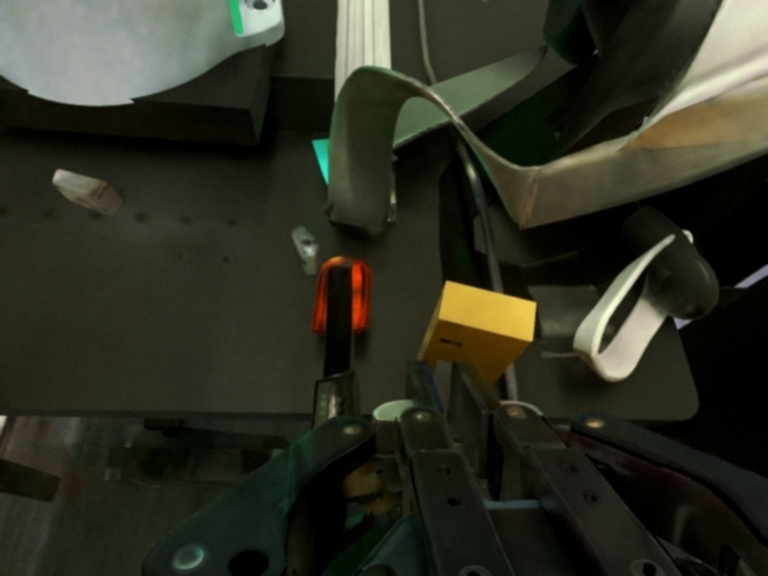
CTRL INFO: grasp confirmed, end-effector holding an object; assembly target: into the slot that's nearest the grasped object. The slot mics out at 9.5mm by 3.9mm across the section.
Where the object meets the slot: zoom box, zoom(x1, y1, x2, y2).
zoom(390, 280, 540, 430)
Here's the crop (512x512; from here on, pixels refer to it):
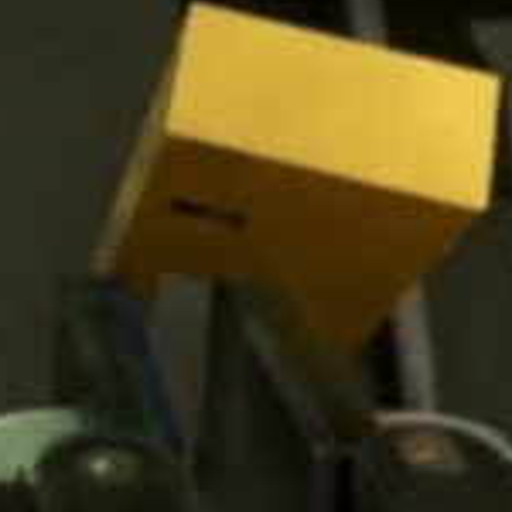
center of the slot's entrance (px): x=208, y=213
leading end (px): x=193, y=278
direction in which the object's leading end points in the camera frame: [0.22, -0.95, 0.21]
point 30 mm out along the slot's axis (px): x=164, y=457
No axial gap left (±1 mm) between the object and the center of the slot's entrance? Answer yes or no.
no
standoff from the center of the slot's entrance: 15.6 mm
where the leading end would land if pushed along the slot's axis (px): x=217, y=148
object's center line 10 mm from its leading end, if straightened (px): x=176, y=367
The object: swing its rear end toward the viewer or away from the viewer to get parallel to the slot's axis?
toward
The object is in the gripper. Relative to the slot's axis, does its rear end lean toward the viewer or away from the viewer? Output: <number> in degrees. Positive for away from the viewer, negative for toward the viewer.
16.4
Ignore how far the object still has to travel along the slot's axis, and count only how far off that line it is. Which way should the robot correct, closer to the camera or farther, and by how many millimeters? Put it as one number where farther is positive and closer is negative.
+17.6 mm
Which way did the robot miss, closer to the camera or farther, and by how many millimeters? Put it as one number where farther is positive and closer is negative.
-17.6 mm
